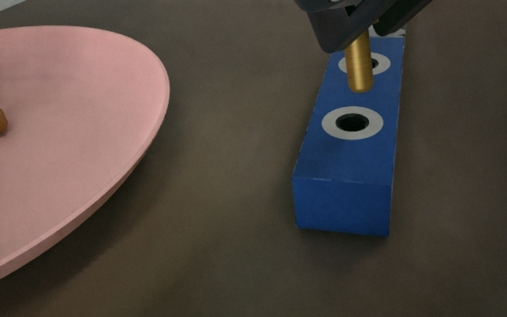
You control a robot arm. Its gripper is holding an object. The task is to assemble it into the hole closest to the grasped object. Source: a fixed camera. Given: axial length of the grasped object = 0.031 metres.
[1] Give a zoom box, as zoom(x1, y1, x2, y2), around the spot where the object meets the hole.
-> zoom(290, 0, 470, 180)
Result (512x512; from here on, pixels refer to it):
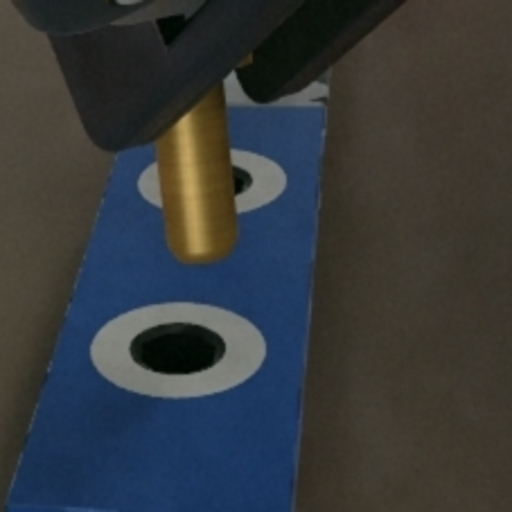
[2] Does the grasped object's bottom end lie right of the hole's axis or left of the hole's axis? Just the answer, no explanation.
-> right
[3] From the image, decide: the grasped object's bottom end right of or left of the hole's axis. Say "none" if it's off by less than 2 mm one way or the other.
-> right
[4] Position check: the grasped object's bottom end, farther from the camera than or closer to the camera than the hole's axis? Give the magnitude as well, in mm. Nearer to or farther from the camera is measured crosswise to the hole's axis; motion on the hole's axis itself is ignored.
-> 4 mm closer
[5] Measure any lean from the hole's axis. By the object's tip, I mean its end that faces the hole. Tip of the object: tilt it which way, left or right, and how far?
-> 6° to the left
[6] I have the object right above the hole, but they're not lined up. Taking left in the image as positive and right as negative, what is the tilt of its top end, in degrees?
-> 6°
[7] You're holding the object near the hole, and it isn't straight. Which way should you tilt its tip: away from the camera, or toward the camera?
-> away
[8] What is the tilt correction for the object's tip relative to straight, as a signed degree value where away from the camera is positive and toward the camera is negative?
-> +11°
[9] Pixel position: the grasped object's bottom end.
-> (204, 256)
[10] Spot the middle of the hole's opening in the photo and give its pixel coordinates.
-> (176, 348)
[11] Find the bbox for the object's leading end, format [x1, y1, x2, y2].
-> [170, 244, 238, 268]
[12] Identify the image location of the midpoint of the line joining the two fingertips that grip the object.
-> (163, 34)
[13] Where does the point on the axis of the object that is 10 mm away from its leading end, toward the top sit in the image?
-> (195, 170)
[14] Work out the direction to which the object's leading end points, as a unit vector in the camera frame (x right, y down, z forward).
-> [0.19, 0.89, 0.42]
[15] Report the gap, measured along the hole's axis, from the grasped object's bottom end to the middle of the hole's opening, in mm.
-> 15
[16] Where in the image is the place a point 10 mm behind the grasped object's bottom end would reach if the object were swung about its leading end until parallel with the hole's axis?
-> (205, 176)
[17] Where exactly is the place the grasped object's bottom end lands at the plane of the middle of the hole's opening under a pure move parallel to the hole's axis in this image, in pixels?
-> (202, 367)
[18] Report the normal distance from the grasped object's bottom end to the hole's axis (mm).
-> 5
